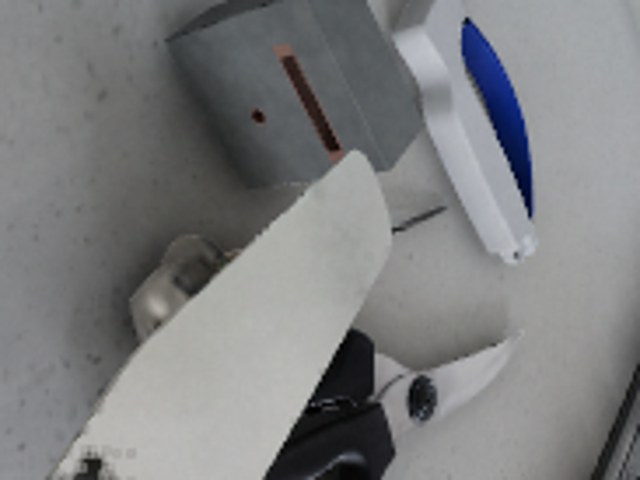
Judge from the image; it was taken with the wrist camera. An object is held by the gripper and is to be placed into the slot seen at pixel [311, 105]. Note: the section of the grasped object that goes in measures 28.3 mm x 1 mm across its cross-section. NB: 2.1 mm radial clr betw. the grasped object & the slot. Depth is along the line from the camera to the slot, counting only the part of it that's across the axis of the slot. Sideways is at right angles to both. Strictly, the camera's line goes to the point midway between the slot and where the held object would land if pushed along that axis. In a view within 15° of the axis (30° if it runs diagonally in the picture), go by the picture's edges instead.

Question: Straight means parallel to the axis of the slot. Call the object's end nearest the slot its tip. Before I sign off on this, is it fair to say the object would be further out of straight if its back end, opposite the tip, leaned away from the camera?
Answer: No
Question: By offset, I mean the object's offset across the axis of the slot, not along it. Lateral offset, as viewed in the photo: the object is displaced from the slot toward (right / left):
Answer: Right
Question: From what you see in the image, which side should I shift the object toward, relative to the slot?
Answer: The left
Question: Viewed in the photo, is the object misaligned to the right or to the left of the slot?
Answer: Right
